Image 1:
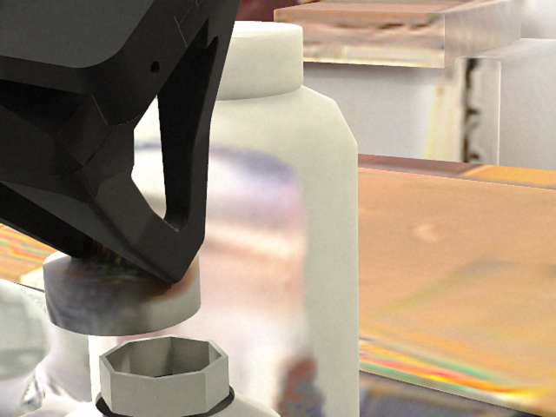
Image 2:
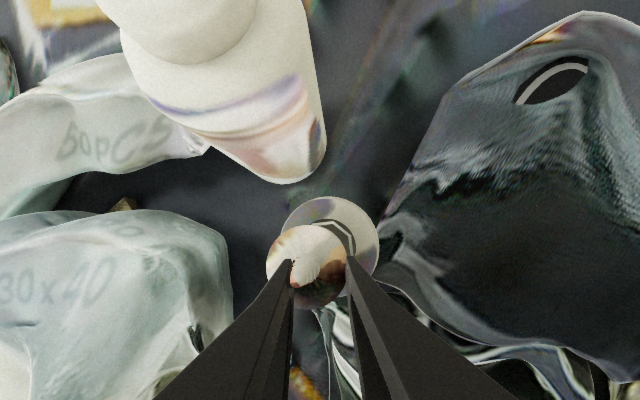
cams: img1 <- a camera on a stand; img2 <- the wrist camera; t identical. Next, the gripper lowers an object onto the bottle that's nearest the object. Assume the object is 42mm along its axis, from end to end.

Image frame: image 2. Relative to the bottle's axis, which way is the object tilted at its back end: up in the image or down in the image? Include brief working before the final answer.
Leading end at [309, 262]
30 mm back along its center line: [301, 274]
If it were straight, that would be at [300, 272]
The difference has a component of 2.4 px down in the image
At about 2.7 px/mm, that's 2.4 / 2.7 = 0.9 mm
Its back end leans asin(0.9 / 30) = 2° that way, so its leading end points up in the image
So: down

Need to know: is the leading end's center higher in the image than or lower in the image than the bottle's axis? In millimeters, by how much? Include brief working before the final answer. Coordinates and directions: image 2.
Leading end at [309, 262], bottle at [325, 249]
Gap along the axis ≈ 12.3 mm
Pushed straight on, it lands at [312, 259]
Its miss has a component of 10.3 px down in the image
Scale that way ≈ 1.87 px/mm
Offset = 10.3 / 1.87 = 5.5 mm
So: 5.5 mm lower
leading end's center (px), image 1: [124, 310]
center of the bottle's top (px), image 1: [163, 355]
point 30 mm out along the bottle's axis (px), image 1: [158, 237]
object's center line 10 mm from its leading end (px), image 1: [121, 270]
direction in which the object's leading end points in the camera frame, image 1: [0.03, 0.96, 0.27]
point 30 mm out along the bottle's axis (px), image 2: [321, 254]
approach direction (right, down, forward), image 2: [0.08, 0.12, 0.99]
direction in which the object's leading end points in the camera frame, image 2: [0.07, 0.09, 0.99]
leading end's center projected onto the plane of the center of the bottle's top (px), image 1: [126, 358]

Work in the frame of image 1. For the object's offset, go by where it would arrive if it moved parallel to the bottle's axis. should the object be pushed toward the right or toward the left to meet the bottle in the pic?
toward the right

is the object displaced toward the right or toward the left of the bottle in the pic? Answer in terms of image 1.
toward the left
